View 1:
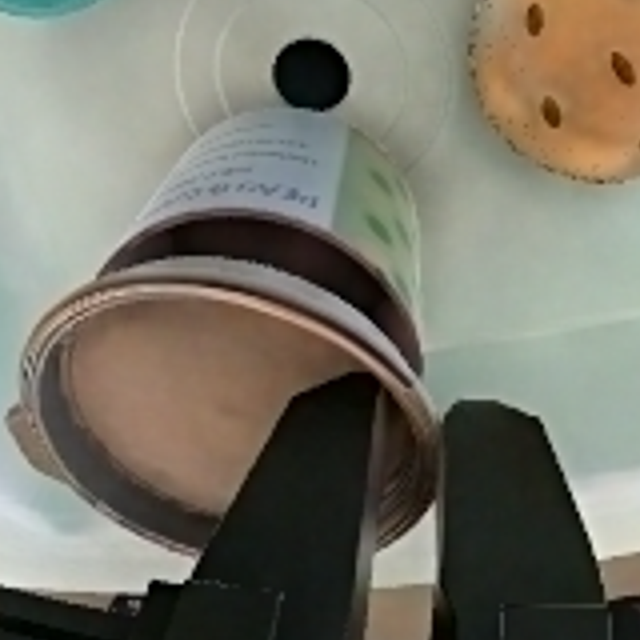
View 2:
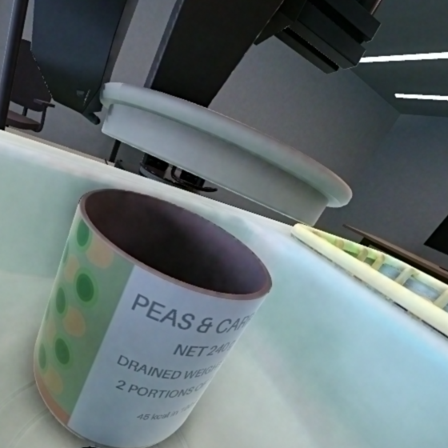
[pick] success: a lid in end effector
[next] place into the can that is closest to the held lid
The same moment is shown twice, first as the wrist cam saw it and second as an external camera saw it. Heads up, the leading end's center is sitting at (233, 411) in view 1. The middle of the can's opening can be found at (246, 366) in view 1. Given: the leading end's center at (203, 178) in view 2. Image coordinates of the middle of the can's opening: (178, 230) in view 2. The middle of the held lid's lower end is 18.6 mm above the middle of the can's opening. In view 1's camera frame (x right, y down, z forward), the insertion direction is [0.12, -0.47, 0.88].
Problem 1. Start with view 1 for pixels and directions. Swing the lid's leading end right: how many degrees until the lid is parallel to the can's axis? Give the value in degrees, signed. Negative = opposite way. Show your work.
Leading end at (233, 411)
10 mm back along its center line: (218, 459)
If it were straight, that would be at (220, 455)
The difference has a component of 0.7 px left
At about 6.88 px/mm, that's 0.7 / 6.88 = 0.1 mm
Its rear end leans asin(0.1 / 10) = 1° that way, so its leading end points right
Final answer: -1
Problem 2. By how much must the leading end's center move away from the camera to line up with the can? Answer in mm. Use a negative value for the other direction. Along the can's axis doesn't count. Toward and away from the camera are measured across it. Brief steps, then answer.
View 1: leading end at (233, 411), can at (246, 366)
View 2: leading end at (203, 178), can at (178, 230)
Let g be the gap along the axis, d the offset away from view 1's camera, and s the offset to the right in view 1
s ≈ 0.1 mm
In view 1 it looks 7.3 mm out along the axis: 0.63 g + 0.78 d = 7.3
In view 2 it looks 15.9 mm out along the axis: 0.95 g + 0.32 d - 0.01 s = 15.9
Solving: g = 18.7 mm, d = -5.7 mm
Final answer: 5.7
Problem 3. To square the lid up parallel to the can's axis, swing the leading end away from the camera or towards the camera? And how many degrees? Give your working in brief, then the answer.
If it were straight, the lid would be seen about 43° from end-on
It's seen about 49° from end-on
Its rear end leans 49 - 43 = 6° away from the camera, so its leading end points towards the camera
Final answer: away, 6°
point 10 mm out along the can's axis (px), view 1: (236, 401)
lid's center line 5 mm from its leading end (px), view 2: (211, 161)
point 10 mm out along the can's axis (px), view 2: (191, 202)
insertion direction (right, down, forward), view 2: [-0.38, 0.87, 0.32]
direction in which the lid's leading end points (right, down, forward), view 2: [-0.40, 0.89, 0.22]
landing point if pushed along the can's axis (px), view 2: (176, 235)
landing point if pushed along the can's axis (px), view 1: (254, 342)
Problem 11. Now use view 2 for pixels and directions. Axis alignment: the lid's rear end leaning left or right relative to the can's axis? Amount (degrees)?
0°
